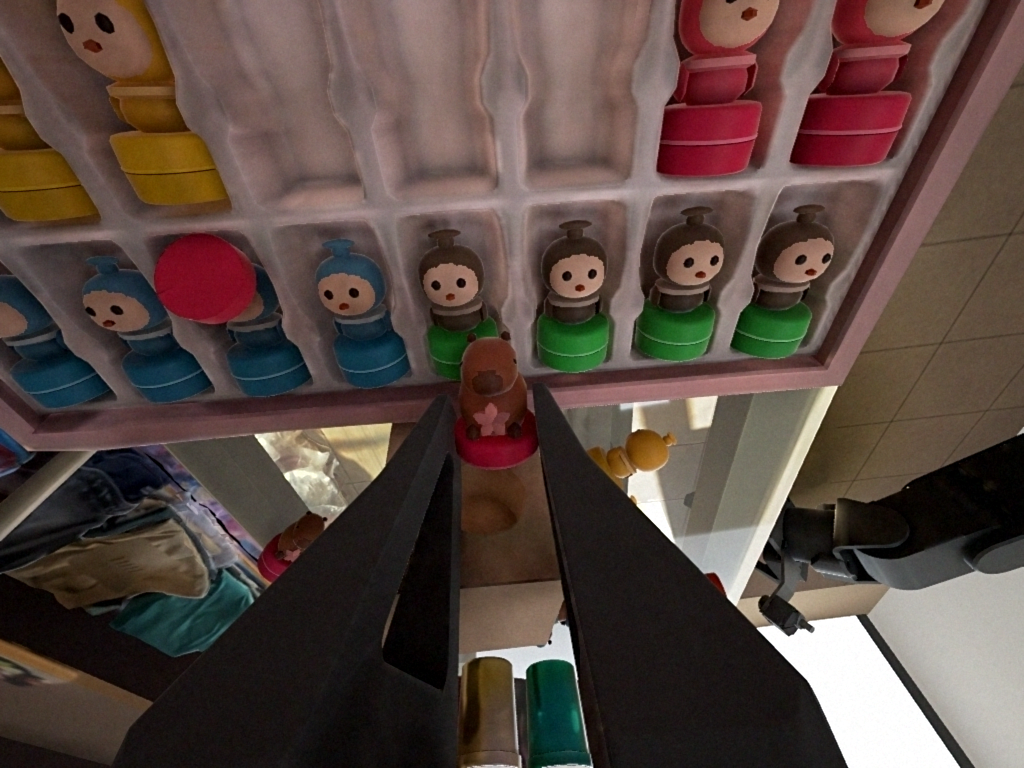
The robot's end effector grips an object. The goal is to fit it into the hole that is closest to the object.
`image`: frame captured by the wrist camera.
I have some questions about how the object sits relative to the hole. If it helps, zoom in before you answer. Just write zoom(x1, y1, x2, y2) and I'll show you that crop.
zoom(320, 270, 640, 590)
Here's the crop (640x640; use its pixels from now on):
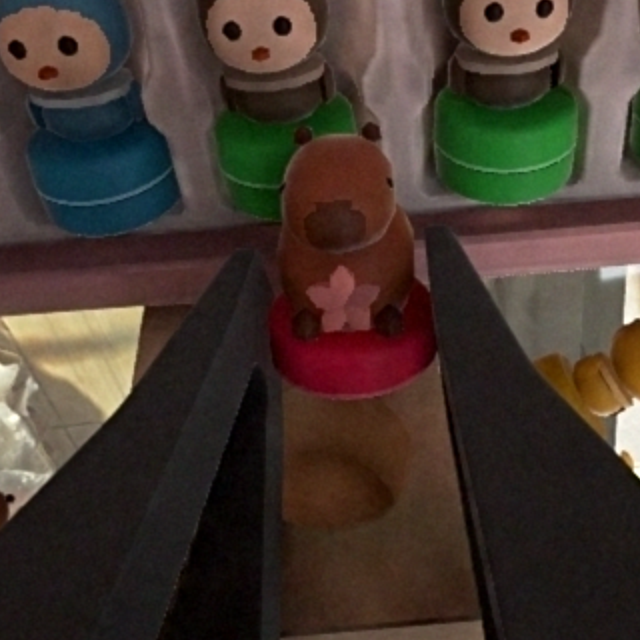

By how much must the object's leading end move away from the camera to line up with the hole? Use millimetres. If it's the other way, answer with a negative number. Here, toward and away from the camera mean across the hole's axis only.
0

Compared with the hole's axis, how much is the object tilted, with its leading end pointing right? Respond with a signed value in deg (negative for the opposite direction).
9.0

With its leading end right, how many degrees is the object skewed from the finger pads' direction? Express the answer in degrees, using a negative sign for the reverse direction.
-4.3

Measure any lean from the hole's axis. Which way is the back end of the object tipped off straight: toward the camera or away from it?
The back end is tipped away from the camera.

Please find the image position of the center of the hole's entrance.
(327, 450)

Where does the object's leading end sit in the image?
(354, 342)

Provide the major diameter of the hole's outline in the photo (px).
175

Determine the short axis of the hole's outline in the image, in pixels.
145

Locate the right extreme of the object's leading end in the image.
(439, 340)

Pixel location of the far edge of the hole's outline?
(334, 384)

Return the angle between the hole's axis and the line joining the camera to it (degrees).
37.2

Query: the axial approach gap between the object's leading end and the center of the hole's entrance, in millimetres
23

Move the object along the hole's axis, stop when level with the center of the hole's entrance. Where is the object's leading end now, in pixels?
(343, 449)
